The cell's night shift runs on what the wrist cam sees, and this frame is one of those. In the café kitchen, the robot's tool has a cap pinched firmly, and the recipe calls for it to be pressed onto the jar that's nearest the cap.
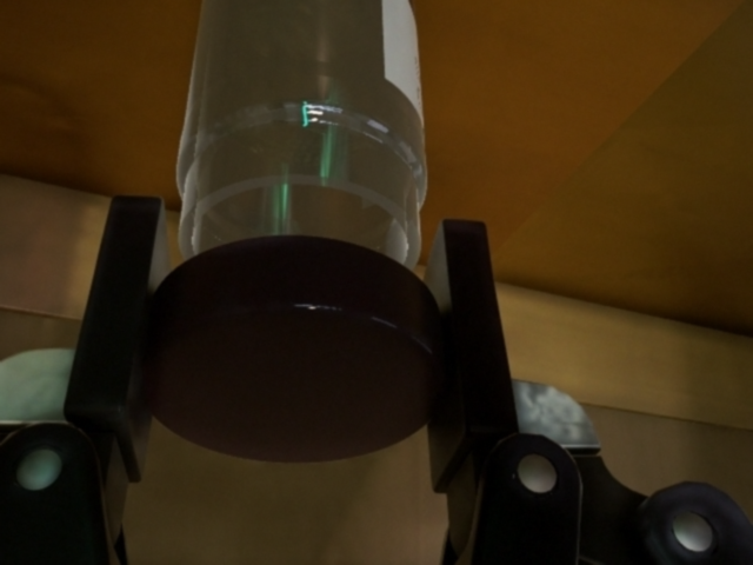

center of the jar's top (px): [301, 251]
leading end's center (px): [297, 329]
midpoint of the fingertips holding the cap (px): [301, 239]
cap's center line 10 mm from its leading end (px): [294, 386]
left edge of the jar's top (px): [178, 246]
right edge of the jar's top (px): [420, 255]
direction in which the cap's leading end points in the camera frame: [-0.03, -0.78, 0.62]
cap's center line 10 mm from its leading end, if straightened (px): [294, 390]
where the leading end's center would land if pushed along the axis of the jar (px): [299, 257]
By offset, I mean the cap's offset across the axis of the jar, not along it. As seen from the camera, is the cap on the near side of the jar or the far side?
far
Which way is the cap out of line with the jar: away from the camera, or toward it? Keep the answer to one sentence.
It is out of line away from the camera.
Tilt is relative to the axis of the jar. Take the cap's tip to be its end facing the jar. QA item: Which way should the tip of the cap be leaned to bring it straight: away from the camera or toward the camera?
The tip should be leaned 7.0° toward the camera.
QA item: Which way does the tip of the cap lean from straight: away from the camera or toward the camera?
The tip leans 7.0° away from the camera.
